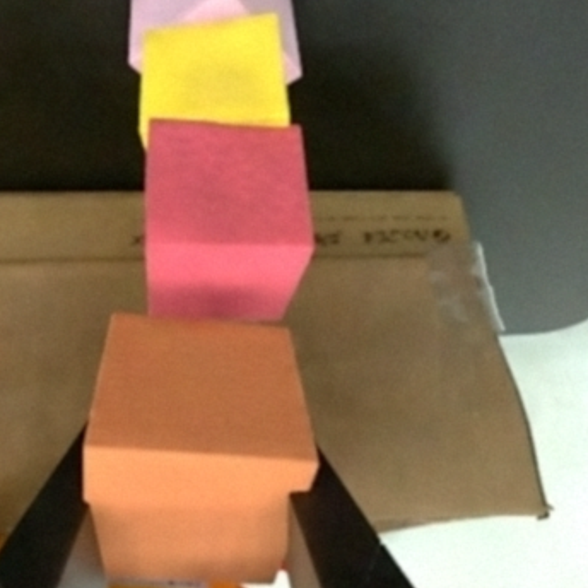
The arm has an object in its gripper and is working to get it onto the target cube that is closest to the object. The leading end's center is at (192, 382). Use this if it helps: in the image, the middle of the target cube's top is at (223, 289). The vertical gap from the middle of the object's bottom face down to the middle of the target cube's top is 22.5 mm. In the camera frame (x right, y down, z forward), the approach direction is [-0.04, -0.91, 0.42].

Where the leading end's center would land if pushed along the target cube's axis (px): (191, 290)
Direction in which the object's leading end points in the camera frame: [-0.04, -0.58, 0.81]
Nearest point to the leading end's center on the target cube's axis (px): (226, 381)
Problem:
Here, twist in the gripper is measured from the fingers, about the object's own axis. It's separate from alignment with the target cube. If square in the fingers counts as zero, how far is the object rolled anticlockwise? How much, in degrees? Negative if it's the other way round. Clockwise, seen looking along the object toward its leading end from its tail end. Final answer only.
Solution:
-10
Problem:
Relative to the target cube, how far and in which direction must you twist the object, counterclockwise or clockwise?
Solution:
Twist it 3° counterclockwise.
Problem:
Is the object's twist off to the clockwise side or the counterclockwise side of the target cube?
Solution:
clockwise
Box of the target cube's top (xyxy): [144, 244, 317, 322]
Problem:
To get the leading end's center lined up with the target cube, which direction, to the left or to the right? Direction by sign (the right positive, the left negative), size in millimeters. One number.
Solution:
7.3
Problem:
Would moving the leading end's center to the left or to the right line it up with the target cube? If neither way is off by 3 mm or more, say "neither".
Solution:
Right
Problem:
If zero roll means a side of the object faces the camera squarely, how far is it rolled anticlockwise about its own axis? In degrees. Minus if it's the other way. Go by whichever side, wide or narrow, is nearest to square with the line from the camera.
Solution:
-6
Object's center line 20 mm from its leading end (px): (192, 455)
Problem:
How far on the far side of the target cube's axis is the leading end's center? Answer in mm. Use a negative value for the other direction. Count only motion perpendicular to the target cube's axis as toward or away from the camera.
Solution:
0.2
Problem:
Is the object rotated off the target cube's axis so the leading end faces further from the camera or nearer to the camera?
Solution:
Further
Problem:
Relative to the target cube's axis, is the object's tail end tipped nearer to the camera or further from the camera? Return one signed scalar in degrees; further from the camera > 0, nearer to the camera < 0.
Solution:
-30
